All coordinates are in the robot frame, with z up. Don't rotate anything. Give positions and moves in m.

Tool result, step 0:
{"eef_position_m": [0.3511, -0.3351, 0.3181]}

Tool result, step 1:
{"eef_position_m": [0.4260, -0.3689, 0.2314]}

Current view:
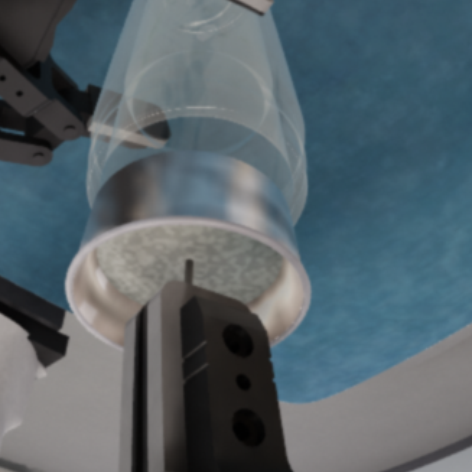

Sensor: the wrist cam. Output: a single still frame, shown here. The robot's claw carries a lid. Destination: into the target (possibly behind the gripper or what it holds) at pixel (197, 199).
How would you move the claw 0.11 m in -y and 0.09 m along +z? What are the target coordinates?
[0.4260, -0.4789, 0.3214]

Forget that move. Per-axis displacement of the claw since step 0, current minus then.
[0.0749, -0.0338, -0.0867]

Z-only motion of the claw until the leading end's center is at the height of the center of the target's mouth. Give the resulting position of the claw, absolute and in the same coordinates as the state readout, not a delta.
[0.4260, -0.3689, 0.2117]
